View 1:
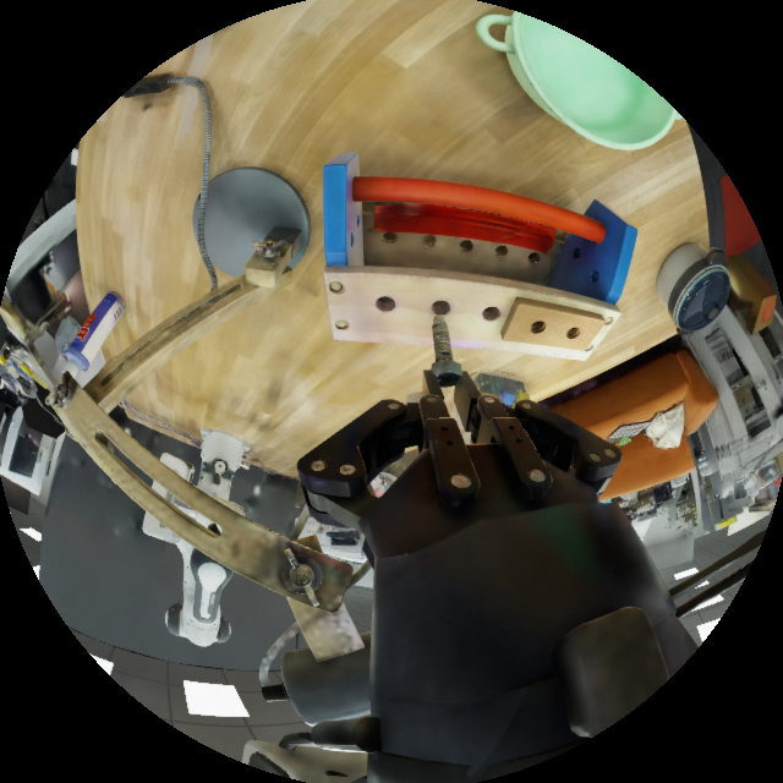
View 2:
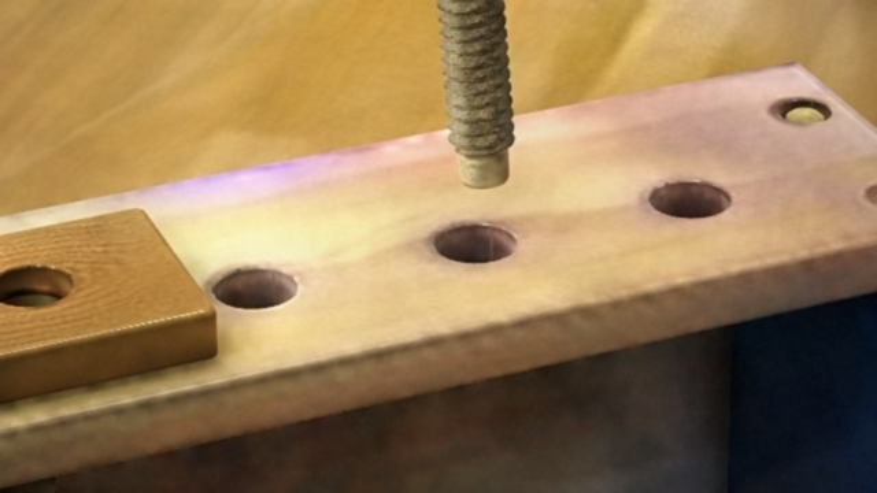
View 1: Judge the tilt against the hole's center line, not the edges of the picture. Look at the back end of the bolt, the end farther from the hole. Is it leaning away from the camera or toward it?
Away

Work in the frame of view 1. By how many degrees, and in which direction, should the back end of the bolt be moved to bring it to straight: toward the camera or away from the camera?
5°, toward the camera

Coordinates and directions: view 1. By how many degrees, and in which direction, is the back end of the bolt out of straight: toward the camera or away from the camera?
5°, away from the camera

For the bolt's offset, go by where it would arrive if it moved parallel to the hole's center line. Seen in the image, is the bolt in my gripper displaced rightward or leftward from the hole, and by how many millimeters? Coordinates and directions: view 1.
Leftward, 2.3 mm

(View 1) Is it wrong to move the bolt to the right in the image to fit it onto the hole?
No

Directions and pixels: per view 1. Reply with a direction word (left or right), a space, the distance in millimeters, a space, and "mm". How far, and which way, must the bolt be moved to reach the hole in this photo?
right 2.3 mm
